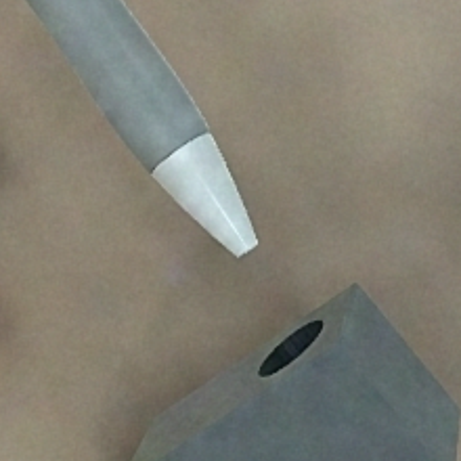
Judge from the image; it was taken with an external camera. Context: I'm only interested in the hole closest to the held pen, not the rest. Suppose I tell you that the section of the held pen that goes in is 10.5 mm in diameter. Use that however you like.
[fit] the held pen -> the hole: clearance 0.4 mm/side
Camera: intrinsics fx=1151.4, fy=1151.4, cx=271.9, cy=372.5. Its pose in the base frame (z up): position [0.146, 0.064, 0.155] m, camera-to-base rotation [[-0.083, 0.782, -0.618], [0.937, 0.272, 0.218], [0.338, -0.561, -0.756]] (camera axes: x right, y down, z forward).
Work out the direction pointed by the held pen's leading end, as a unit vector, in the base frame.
[0.57, 0.77, -0.29]
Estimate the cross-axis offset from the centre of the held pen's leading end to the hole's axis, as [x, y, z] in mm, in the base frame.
[3.4, -2.2, -1.7]
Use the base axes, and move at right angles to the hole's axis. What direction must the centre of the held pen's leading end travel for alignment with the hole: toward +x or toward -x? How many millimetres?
+x, 3 mm
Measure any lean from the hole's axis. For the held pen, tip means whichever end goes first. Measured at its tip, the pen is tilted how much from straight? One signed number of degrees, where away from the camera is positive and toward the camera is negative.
-14°
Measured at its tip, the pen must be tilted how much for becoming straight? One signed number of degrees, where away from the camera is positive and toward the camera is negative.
+14°
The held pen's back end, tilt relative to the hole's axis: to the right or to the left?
Right
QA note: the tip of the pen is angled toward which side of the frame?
Left
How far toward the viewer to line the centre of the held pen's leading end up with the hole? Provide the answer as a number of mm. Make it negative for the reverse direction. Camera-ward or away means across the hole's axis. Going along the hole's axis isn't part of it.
1
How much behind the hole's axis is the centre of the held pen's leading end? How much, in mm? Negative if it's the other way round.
1
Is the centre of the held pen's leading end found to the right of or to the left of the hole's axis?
Right
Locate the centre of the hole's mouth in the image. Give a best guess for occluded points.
(290, 348)
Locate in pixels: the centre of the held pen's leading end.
(248, 250)
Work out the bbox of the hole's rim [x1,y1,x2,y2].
[258, 319, 323, 377]
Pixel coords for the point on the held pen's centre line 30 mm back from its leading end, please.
(117, 64)
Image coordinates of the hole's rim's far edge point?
(284, 339)
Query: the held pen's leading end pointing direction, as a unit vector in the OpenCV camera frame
[0.57, 0.82, 0.04]
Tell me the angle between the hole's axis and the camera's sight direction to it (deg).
75 degrees
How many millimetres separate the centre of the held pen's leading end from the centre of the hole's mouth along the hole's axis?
14 mm
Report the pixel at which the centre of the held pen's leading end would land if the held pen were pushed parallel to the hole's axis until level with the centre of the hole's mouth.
(312, 326)
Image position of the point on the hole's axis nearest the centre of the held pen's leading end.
(225, 272)
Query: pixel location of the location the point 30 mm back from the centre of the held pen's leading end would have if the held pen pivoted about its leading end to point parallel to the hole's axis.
(96, 71)
